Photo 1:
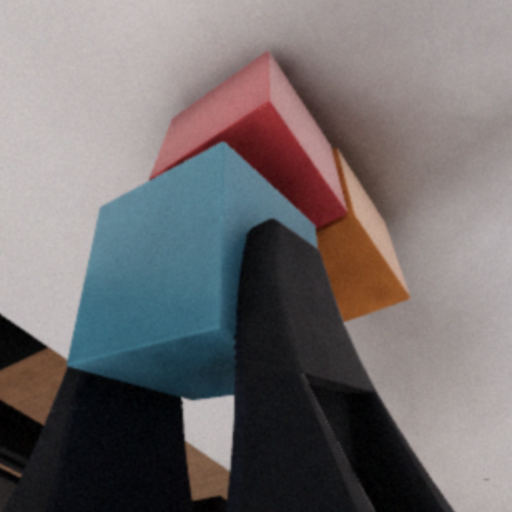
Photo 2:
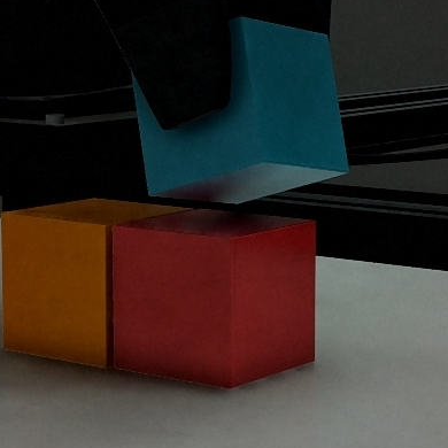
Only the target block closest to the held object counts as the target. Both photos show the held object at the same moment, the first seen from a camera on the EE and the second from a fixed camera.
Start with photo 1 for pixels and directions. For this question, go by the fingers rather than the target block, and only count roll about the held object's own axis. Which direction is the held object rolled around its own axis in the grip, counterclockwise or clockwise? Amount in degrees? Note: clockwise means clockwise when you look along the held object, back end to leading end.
Counterclockwise, 0.1°
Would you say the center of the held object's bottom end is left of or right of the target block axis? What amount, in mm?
Left, 10 mm
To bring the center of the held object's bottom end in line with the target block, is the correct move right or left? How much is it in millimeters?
Right, 10 mm
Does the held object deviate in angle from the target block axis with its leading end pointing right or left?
Left
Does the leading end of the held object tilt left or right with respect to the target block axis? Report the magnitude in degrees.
Left, 4.1°
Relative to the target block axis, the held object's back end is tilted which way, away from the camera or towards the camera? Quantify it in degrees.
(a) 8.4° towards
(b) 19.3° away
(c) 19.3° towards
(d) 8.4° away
b
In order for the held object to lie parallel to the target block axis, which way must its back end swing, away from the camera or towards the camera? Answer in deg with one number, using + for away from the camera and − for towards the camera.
-19.3
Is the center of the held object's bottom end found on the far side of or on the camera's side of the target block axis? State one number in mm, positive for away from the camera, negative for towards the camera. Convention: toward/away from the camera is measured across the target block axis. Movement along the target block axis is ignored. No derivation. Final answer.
0
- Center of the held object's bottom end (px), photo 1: [209, 215]
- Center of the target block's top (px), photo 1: [247, 197]
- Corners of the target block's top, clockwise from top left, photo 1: [145, 180], [269, 99], [349, 214], [231, 270]
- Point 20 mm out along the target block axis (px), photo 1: [245, 245]
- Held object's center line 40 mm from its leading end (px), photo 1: [202, 375]
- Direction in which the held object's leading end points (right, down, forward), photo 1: [0.04, -0.85, 0.53]
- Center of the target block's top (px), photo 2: [215, 222]
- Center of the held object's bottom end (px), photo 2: [249, 184]
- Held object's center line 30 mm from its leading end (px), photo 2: [234, 78]
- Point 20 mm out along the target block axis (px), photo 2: [214, 149]
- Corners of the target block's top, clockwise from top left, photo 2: [110, 224], [201, 207], [318, 219], [230, 238]
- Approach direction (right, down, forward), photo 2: [0.00, 0.99, 0.14]
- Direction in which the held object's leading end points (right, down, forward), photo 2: [0.14, 0.97, -0.17]
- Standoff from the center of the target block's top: 10 mm
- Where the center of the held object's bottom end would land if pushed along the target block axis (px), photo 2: [249, 221]
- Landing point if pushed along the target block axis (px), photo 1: [213, 193]
